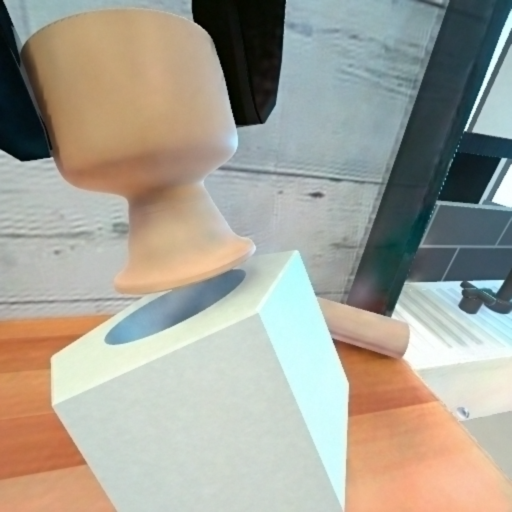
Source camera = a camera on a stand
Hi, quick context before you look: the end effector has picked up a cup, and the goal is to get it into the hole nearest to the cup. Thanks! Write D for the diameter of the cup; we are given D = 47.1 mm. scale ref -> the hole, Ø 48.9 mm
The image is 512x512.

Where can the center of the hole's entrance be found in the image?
[179, 300]

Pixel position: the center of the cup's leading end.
[188, 265]

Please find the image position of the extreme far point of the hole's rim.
[175, 288]

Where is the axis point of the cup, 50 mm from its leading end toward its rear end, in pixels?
[135, 88]

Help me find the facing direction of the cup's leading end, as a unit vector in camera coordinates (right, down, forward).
[0.22, 0.94, 0.25]

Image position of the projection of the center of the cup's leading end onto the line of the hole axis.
[165, 272]

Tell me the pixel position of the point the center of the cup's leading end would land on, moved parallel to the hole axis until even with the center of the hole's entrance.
[202, 295]

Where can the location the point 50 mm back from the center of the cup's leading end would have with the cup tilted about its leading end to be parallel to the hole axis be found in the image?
[113, 101]

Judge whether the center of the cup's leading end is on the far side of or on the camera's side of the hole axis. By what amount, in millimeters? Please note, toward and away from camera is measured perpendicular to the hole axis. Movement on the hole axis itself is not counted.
camera's side, 9 mm

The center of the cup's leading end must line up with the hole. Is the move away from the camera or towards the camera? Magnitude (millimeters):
away, 9 mm

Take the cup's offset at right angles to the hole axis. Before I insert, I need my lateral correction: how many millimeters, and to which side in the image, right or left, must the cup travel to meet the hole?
7 mm, left

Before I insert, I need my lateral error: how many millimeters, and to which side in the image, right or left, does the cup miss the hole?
7 mm, right

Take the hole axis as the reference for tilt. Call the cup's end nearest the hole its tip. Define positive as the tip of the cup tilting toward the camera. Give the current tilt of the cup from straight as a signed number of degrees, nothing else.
-6

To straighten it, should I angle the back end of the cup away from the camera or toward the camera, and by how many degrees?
Away from the camera, 6 degrees

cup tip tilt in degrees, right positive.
-7
